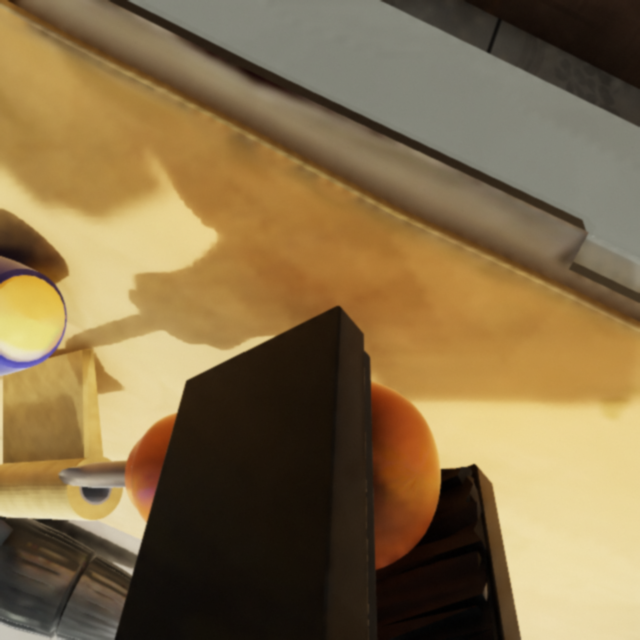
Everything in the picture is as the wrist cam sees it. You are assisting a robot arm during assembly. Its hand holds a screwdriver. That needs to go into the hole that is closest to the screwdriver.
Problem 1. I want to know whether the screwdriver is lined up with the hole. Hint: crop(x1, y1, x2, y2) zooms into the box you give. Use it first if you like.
crop(0, 400, 150, 550)
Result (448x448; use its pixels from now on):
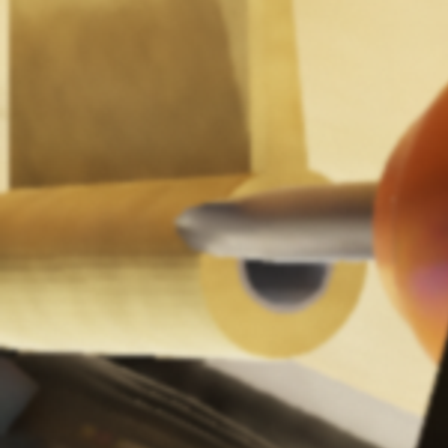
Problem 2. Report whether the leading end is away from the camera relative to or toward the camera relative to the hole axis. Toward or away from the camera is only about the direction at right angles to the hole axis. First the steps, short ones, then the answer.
Leading end at [179, 224], hole at [286, 262]
Gap along the axis ≈ 0.3 mm
Pushed straight in, it lands at [177, 225]
Its miss has a component of 110.9 px toward the camera
Scale that way ≈ 11.3 px/mm
Offset = 110.9 / 11.3 = 9.8 mm
Answer: Toward
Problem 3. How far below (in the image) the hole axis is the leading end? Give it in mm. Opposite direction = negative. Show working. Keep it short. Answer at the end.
Leading end at [179, 224], hole at [286, 262]
Gap along the axis ≈ 0.3 mm
Pushed straight in, it lands at [177, 225]
Its miss has a component of 39.9 px up in the image
Scale that way ≈ 12.64 px/mm
Offset = 39.9 / 12.64 = 3.2 mm
Answer: -3.2
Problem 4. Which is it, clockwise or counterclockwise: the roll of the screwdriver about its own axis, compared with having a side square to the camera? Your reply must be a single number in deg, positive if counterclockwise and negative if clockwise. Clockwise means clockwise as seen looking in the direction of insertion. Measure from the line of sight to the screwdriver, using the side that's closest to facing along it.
8
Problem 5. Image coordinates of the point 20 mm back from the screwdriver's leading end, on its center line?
[316, 223]
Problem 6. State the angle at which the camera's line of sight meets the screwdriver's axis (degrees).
28
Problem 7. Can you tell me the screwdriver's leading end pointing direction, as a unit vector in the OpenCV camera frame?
[-0.74, 0.14, 0.65]
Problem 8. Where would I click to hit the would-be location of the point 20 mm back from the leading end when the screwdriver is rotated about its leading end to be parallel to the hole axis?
[316, 219]
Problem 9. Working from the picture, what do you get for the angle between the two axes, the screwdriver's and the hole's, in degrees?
1
